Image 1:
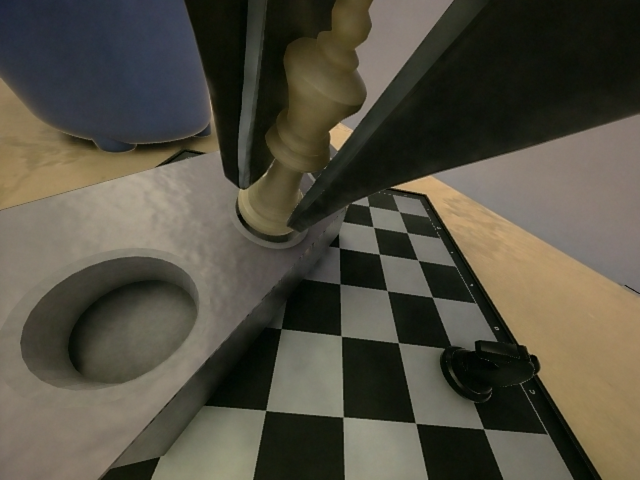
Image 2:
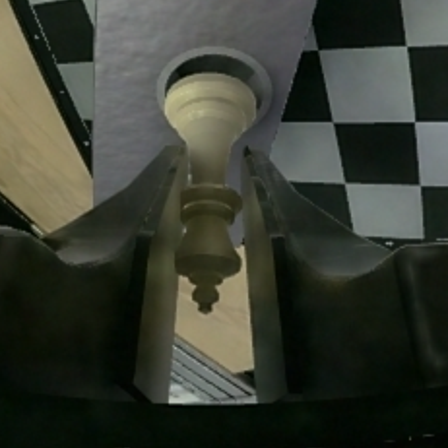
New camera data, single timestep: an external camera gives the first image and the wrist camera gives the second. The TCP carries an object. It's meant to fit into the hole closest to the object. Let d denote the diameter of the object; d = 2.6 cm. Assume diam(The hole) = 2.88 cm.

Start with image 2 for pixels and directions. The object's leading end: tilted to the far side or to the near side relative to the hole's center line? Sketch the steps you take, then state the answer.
If it were straight, the object would be seen about 40° from end-on
It's seen about 51° from end-on
Its tail end leans 51 - 40 = 11° to the far side, so its leading end points to the near side
So: Near side
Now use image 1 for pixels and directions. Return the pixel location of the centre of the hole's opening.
(272, 212)
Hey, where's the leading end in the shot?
(272, 206)
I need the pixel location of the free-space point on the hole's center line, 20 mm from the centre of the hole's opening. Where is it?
(290, 178)
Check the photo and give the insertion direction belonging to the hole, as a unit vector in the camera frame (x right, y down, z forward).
[-0.49, 0.48, 0.73]
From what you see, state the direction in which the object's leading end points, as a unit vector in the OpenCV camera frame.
[-0.42, 0.35, 0.84]
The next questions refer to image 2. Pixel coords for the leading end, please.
(210, 102)
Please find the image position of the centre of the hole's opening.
(214, 94)
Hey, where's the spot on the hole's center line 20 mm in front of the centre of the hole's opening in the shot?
(212, 142)
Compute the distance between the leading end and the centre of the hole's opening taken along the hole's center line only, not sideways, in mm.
3.4 mm
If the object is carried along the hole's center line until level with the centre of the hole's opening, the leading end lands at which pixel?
(210, 95)
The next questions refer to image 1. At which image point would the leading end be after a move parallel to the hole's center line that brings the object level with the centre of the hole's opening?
(270, 211)
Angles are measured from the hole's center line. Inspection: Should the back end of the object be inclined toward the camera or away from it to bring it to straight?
The back end should be inclined 10° away from the camera.
